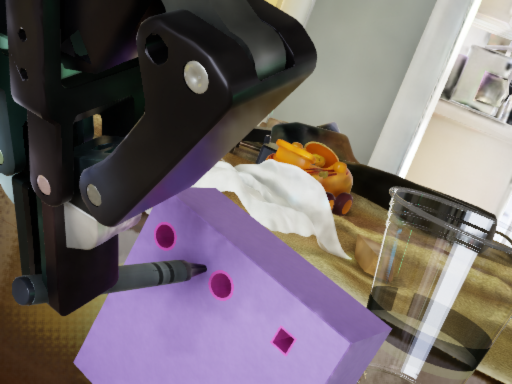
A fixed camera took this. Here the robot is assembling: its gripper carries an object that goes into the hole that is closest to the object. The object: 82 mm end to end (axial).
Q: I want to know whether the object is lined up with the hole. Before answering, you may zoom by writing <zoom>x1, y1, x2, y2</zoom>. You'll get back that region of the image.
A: <zoom>130, 200, 250, 320</zoom>
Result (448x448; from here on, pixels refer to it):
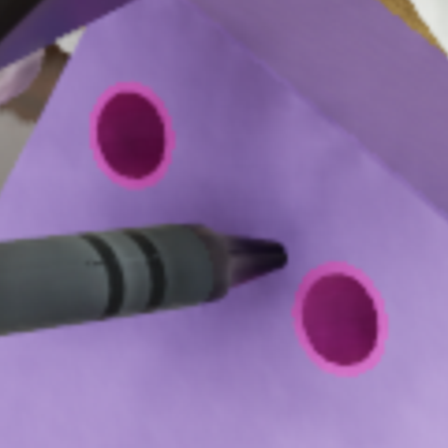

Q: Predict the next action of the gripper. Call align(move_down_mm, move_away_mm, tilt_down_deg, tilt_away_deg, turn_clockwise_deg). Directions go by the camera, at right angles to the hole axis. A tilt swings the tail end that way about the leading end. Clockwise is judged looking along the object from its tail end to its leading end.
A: align(7.0, -5.9, -1, -1, 0)

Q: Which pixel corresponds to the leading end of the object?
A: [279, 254]

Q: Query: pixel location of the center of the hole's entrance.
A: [339, 320]

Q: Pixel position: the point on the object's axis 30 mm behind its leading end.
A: [69, 284]

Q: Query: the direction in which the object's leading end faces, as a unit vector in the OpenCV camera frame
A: [0.55, 0.00, 0.83]

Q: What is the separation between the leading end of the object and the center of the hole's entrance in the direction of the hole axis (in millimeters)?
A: 0.2 mm

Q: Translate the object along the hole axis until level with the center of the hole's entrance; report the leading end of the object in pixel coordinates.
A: [280, 254]

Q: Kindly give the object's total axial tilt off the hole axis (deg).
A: 1 degree
